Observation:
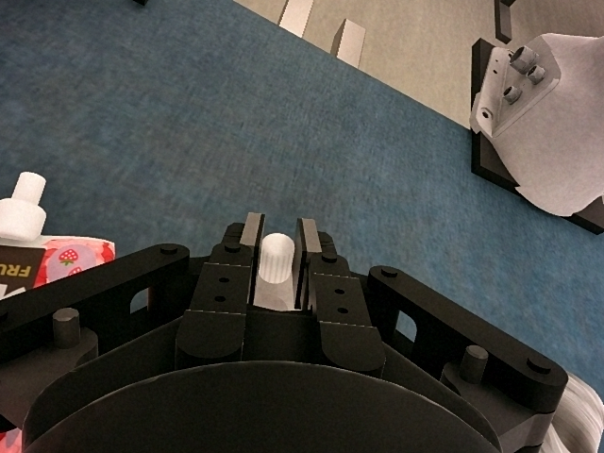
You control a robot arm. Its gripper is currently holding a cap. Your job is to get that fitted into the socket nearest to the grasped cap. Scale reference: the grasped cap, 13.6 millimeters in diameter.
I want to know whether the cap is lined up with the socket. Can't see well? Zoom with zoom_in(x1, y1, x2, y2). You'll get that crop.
zoom_in(190, 210, 350, 370)
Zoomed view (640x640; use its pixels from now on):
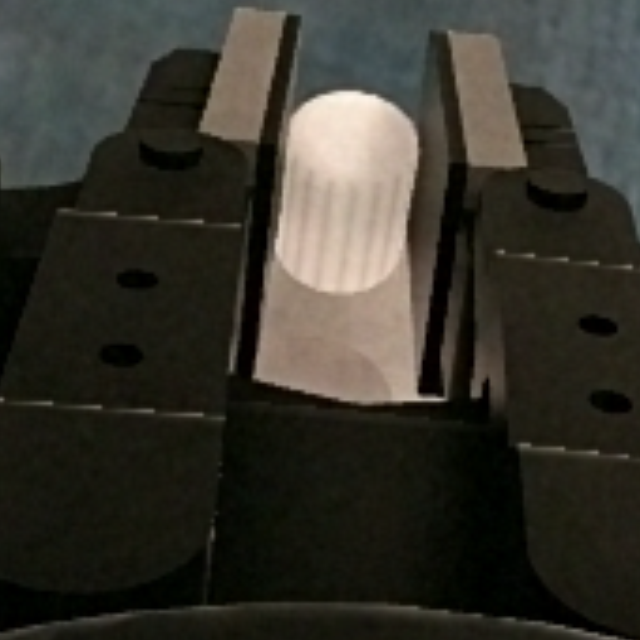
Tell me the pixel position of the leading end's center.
[336, 250]
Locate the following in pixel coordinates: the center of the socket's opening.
[312, 397]
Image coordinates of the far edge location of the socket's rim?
[322, 338]
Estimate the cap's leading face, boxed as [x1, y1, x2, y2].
[273, 203, 398, 299]
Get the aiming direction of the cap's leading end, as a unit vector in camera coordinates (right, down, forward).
[-0.14, 0.72, 0.68]
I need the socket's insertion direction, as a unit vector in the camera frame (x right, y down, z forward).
[-0.17, 0.79, 0.59]
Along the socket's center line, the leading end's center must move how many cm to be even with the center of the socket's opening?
1.9 cm
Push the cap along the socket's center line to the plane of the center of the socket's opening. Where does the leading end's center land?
[315, 372]
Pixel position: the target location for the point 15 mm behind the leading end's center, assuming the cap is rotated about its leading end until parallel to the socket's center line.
[355, 144]
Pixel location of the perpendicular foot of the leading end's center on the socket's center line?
[333, 275]
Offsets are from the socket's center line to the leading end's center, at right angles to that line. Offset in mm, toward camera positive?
-4 mm
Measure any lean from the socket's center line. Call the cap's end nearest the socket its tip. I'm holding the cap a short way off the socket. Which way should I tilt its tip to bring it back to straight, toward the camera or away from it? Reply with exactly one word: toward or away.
toward
